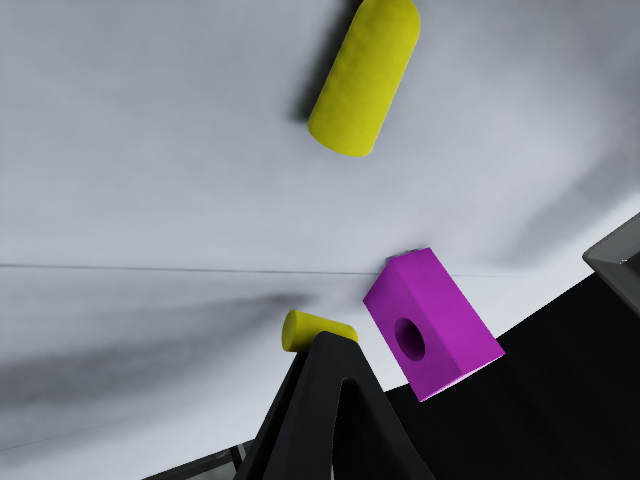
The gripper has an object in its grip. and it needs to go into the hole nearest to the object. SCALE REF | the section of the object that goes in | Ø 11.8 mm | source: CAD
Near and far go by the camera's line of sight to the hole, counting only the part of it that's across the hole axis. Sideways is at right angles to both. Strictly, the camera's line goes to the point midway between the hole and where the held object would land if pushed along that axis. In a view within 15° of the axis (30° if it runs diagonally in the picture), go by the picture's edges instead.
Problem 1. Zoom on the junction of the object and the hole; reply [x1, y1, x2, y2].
[260, 250, 460, 450]
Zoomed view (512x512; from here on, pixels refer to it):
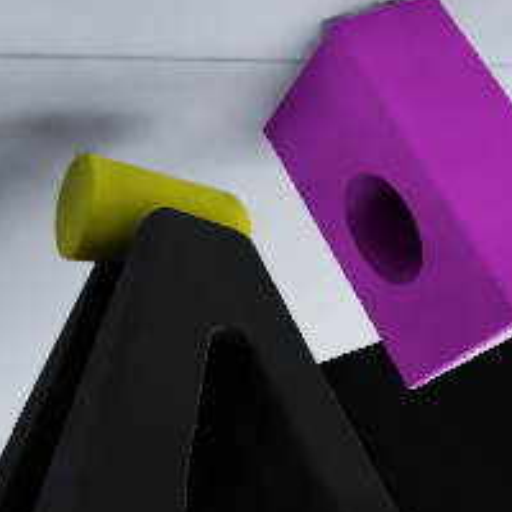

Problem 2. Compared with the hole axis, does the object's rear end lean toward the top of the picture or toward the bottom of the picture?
Up
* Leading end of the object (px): (246, 236)
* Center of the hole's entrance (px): (381, 228)
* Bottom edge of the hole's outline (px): (407, 285)
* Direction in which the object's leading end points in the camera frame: [0.90, 0.25, 0.36]
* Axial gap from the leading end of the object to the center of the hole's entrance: 21.2 mm
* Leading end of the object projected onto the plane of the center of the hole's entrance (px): (371, 186)
